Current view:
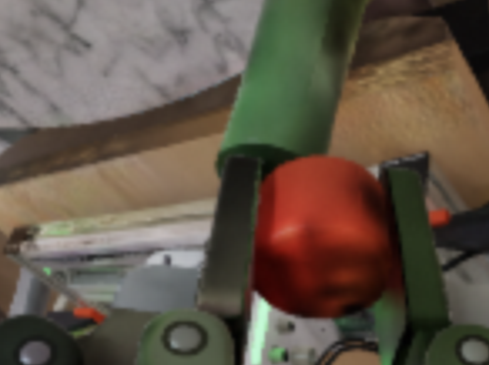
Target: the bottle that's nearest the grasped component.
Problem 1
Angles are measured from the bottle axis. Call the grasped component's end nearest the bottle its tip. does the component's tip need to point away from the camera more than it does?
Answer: no

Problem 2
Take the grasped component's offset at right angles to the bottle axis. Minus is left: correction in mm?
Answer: -11.0 mm

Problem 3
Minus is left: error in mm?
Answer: 11.0 mm

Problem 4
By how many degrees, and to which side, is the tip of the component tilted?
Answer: 7° to the left

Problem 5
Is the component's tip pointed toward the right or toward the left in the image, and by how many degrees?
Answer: Toward the left, 7°

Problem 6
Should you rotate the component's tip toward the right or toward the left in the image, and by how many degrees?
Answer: Toward the right, 7°
